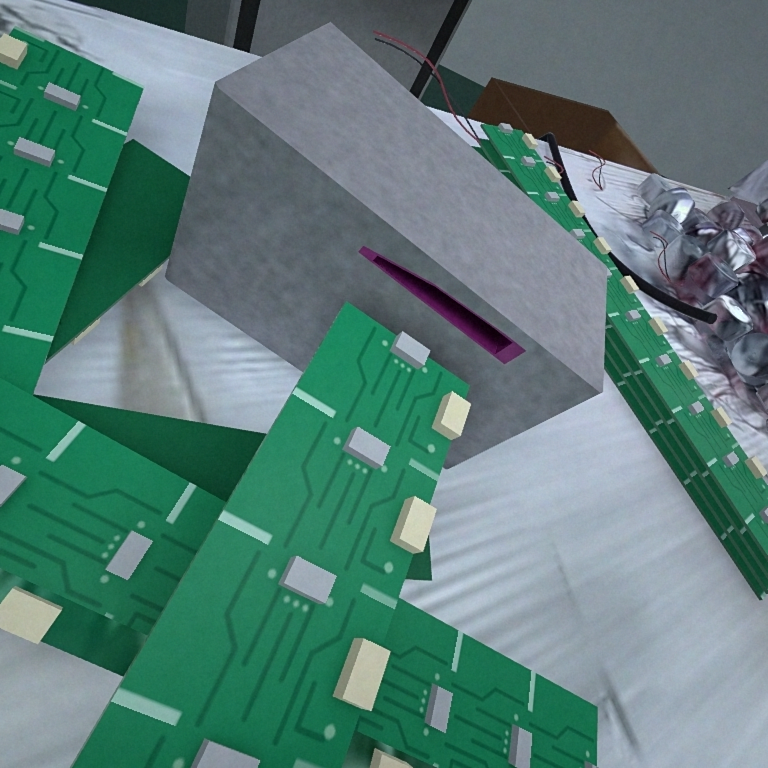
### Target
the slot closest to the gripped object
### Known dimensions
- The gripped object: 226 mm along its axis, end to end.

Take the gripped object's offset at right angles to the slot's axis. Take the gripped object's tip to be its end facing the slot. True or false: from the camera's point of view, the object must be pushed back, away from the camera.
False
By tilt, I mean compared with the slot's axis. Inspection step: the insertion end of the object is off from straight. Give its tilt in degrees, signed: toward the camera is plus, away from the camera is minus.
7°
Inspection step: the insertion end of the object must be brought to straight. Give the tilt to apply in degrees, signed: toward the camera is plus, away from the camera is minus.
-7°
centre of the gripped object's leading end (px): (411,343)
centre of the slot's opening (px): (443,302)
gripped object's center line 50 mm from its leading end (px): (298,599)
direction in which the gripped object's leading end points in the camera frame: [0.35, -0.77, 0.53]
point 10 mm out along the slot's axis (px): (430,334)
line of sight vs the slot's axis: 39°
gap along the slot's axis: 8 mm
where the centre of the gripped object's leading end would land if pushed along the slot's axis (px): (422,319)
